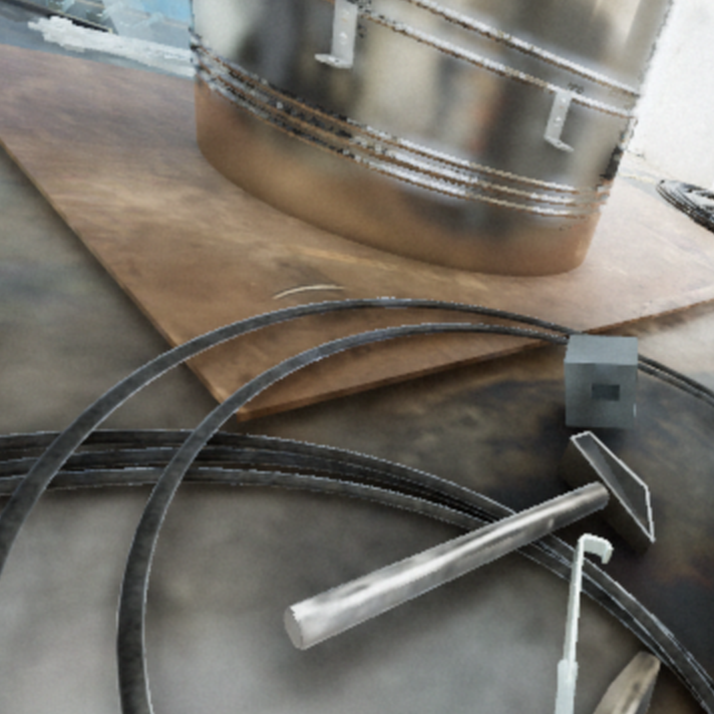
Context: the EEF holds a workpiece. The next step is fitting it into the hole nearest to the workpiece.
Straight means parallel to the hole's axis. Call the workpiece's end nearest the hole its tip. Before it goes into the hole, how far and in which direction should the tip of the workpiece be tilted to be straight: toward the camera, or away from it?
4° toward the camera
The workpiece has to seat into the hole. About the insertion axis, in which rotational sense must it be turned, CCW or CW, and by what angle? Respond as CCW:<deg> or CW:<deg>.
CCW:18
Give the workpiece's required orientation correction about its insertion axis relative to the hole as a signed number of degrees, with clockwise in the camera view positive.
-18°
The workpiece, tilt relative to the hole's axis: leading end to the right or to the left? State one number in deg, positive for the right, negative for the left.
-1
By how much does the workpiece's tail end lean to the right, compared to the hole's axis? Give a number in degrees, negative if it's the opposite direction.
+1
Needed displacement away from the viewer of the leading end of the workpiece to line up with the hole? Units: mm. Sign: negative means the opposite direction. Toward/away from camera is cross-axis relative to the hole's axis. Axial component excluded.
+1.8
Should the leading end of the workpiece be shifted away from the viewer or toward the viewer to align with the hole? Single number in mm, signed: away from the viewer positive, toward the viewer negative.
+1.8
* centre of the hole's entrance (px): [604, 392]
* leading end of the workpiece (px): [593, 542]
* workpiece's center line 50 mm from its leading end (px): [588, 637]
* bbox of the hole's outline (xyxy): [590, 383, 619, 400]
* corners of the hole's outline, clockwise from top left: [590, 383], [619, 384], [619, 400], [590, 399]
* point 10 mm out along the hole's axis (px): [604, 400]
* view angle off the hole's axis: 30 degrees
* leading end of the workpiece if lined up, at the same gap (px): [591, 545]
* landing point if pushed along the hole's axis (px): [605, 389]
